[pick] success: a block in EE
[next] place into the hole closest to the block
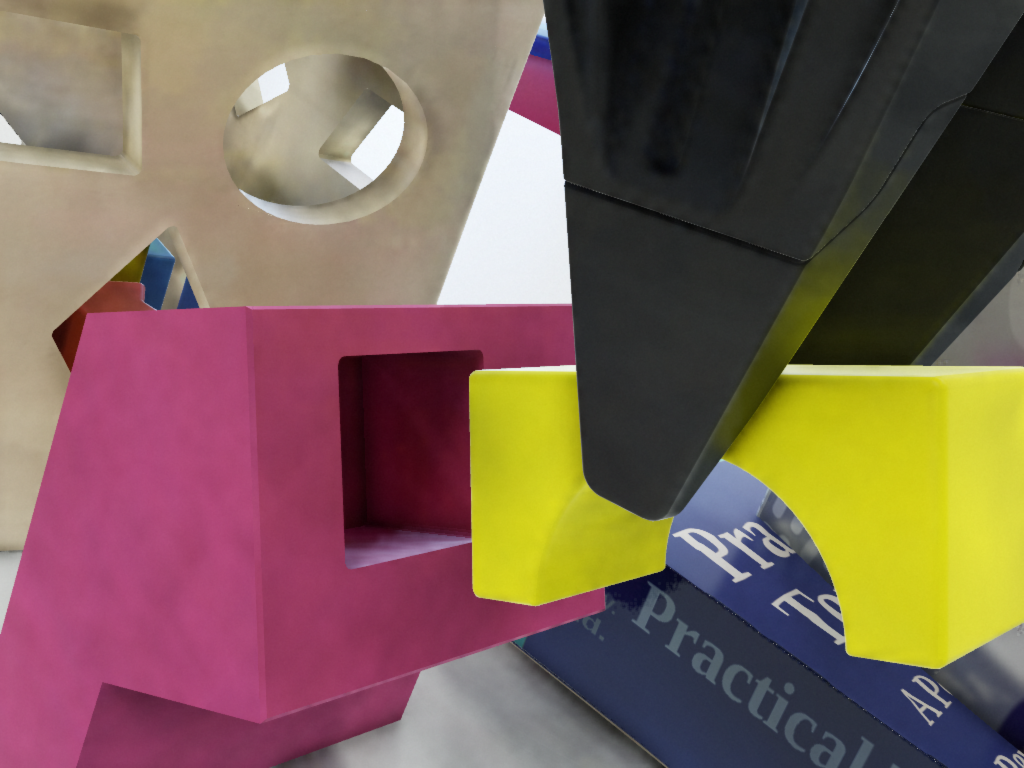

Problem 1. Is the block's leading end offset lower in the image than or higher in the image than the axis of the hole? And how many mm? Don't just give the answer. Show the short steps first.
Leading end at (540, 473), hole at (418, 453)
Gap along the axis ≈ 26.9 mm
Pushed straight in, it lands at (394, 463)
Its miss has a component of 11.6 px toward the bottom of the picture
Scale that way ≈ 6.82 px/mm
Offset = 11.6 / 6.82 = 1.7 mm
=> lower, 1.7 mm
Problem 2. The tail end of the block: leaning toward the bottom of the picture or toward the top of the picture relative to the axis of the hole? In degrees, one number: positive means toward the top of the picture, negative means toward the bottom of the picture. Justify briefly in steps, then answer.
Leading end at (540, 473)
50 mm back along its center line: (904, 502)
If it were straight, that would be at (905, 497)
The difference has a component of 4.8 px toward the bottom of the picture
At about 9.27 px/mm, that's 4.8 / 9.27 = 0.5 mm
Its tail end leans asin(0.5 / 50) = 1° that way, so its leading end points toward the top of the picture
=> -1
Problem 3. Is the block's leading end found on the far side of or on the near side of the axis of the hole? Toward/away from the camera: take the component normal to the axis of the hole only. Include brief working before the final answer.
Leading end at (540, 473), hole at (418, 453)
Gap along the axis ≈ 26.9 mm
Pushed straight in, it lands at (394, 463)
Its miss has a component of 23.2 px to the near side
Scale that way ≈ 4.7 px/mm
Offset = 23.2 / 4.7 = 4.9 mm
=> near side
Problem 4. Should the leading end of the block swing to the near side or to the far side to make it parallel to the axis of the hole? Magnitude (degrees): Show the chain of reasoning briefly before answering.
Leading end at (540, 473)
50 mm back along its center line: (904, 502)
If it were straight, that would be at (905, 497)
The difference has a component of 1.1 px to the near side
At about 3.63 px/mm, that's 1.1 / 3.63 = 0.3 mm
Its tail end leans asin(0.3 / 50) = 0° that way
=> 0°
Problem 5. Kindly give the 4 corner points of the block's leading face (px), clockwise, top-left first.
(464, 370), (604, 363), (606, 563), (468, 598)
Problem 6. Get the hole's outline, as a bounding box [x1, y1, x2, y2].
[337, 349, 488, 570]
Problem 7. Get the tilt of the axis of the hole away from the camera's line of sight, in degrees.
47°
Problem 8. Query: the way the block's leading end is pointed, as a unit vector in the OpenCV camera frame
[-0.77, -0.02, 0.63]
